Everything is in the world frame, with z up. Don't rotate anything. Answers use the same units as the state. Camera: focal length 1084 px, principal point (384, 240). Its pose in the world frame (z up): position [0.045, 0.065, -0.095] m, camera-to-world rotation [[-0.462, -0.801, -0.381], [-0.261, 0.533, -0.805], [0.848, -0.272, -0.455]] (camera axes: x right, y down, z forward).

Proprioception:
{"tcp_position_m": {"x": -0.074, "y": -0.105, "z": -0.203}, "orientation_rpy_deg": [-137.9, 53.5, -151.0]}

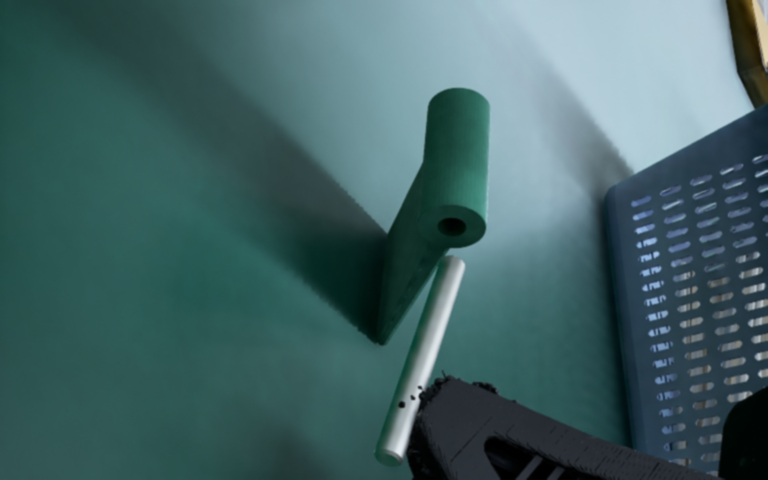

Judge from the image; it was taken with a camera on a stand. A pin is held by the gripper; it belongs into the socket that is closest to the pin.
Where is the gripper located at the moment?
{"x": -0.074, "y": -0.105, "z": -0.203}
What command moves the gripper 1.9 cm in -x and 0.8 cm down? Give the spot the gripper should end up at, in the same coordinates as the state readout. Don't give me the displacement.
{"x": -0.093, "y": -0.105, "z": -0.211}
